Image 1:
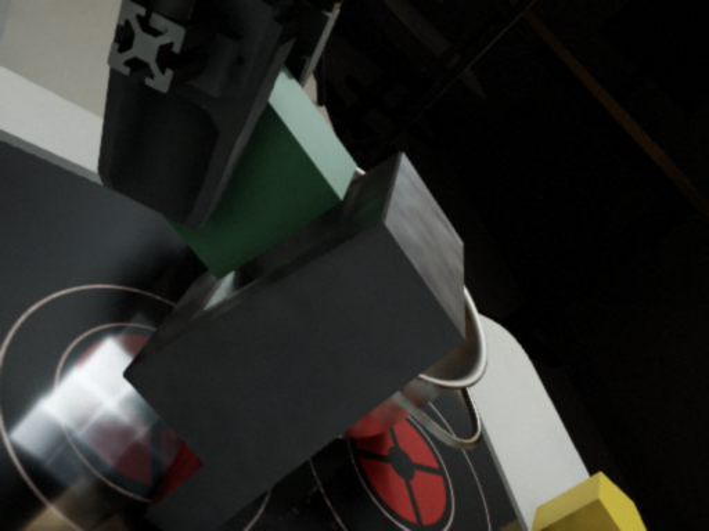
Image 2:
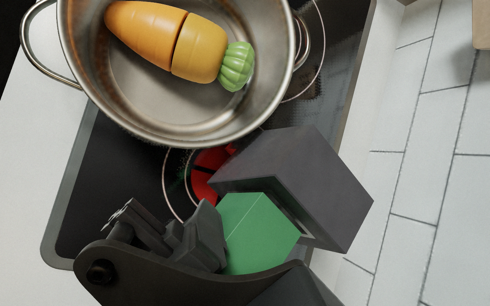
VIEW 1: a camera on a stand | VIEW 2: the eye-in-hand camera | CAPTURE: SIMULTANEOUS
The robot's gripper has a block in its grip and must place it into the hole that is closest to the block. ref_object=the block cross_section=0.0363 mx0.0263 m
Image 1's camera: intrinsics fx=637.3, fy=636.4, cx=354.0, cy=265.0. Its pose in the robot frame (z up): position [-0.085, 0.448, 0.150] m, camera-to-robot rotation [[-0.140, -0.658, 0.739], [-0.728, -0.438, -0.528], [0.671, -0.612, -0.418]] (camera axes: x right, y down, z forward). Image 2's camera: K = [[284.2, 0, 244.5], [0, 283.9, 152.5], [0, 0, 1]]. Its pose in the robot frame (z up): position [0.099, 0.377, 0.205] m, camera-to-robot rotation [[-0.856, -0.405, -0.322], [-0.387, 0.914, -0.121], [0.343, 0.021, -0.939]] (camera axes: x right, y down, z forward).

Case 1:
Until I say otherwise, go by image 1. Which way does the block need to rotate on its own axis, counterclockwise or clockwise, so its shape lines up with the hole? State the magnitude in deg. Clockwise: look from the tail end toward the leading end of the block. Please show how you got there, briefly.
Across its leading end, its midline runs from [234, 257] to [350, 182]
Matched to the hole, that would run from [235, 257] to [350, 182]
So it's rolled about 1° counterclockwise
Answer: Clockwise, 1°

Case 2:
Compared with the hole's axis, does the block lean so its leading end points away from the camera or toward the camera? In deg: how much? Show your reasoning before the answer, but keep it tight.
If it were straight, the block would be seen about 80° from end-on
It's seen about 80° from end-on
Its tail end leans 80 - 80 = 0°
Answer: 0°

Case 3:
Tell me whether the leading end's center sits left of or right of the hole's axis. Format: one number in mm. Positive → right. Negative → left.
+6.2

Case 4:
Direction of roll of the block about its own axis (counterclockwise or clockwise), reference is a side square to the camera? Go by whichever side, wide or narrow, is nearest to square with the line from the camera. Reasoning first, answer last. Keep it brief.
Across its leading end, its midline runs from [234, 257] to [350, 182]
Square to the camera, that would run from [230, 267] to [349, 175]
So it's rolled about 23° clockwise
Answer: Clockwise

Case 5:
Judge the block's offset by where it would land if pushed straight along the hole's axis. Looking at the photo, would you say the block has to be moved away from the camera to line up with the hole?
No

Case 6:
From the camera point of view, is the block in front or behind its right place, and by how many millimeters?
Behind, 2.6 mm
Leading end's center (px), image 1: [290, 221]
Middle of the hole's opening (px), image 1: [279, 249]
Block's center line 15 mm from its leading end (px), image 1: [251, 171]
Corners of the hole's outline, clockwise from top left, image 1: [237, 260], [350, 190], [331, 234], [202, 311]
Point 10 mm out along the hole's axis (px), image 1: [253, 215]
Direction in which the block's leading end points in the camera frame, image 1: [0.58, 0.76, 0.29]
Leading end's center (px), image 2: [261, 211]
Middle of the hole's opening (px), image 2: [266, 212]
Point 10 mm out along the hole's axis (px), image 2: [255, 228]
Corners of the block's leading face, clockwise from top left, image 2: [227, 192], [263, 191], [302, 233], [259, 225]
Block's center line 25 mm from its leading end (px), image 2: [228, 255]
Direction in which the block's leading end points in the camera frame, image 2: [0.60, -0.68, 0.42]
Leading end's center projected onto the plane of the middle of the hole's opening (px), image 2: [265, 206]
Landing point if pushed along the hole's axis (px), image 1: [298, 231]

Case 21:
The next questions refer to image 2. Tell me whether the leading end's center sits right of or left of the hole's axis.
Left

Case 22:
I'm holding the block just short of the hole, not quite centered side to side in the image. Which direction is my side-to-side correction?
Rightward.
